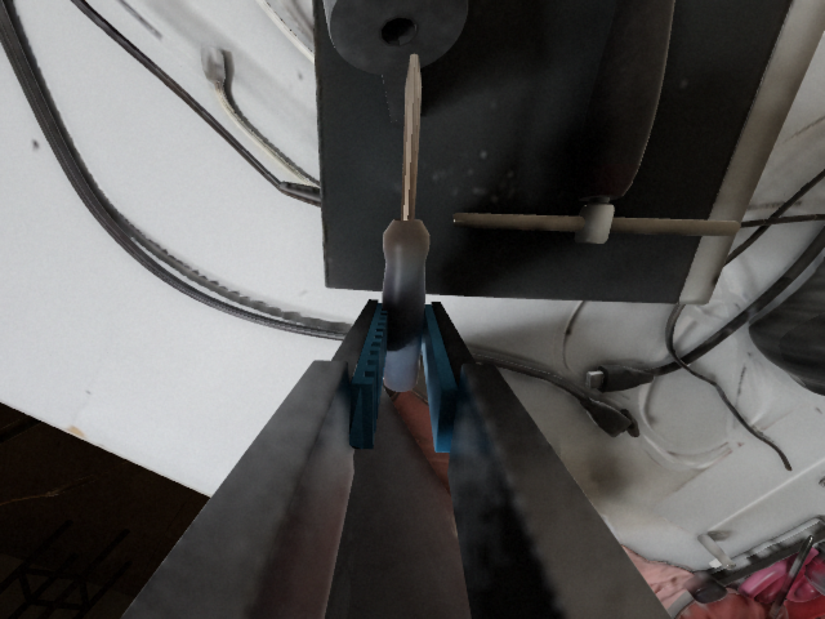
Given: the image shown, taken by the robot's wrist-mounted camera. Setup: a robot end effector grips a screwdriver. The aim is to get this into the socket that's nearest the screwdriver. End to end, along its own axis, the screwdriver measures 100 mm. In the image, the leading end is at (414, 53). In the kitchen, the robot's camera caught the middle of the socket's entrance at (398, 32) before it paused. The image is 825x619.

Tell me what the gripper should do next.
Tilt the screwdriver's tail end 10.7° right and 8.4° closer to the camera, pivoting on its leading end. Shift the screwdriver 3.1 mm left and 1.8 mm closer to the camera. Then push it straight in.
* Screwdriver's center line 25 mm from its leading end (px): (409, 177)
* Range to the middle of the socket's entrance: 8.1 cm
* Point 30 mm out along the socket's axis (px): (415, 182)
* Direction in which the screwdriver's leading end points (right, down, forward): [0.05, -0.89, -0.45]
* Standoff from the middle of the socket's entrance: 3.2 mm
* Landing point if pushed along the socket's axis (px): (412, 35)
